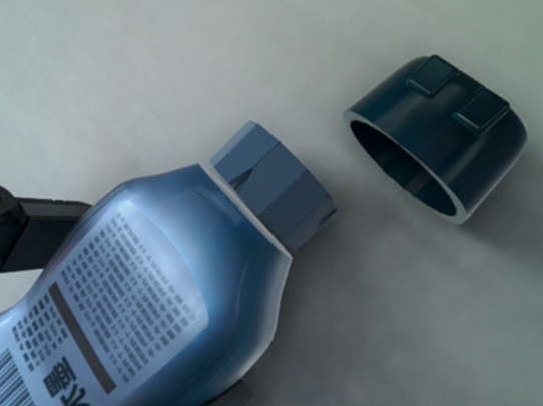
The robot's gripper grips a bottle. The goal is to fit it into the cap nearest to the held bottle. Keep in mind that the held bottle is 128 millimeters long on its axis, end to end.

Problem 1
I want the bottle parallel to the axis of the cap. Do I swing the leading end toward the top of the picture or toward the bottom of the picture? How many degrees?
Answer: Up, 1.5 deg
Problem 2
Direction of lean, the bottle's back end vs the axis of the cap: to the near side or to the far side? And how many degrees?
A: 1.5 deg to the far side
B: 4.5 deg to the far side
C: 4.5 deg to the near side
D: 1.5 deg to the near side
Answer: C
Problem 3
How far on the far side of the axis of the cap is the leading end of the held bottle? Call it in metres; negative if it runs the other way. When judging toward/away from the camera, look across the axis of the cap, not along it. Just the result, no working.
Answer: 0.0033
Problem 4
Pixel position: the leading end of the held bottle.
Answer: [294, 166]
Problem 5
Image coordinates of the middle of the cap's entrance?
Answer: [399, 168]
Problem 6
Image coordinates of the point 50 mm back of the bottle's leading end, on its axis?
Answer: [168, 285]
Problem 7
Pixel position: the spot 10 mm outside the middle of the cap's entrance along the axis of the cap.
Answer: [369, 196]
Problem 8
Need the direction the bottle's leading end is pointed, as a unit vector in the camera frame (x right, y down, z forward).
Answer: [0.72, -0.68, -0.13]
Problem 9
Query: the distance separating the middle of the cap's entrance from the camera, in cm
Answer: 10.9 cm
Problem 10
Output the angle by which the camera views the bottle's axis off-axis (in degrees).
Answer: 83.7 deg
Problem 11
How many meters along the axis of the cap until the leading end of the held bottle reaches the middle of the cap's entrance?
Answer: 0.0177 m
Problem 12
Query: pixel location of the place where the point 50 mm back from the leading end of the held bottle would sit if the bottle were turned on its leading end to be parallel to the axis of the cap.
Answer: [175, 286]
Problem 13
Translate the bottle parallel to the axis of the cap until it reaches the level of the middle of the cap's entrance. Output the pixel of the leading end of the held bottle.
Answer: [342, 117]
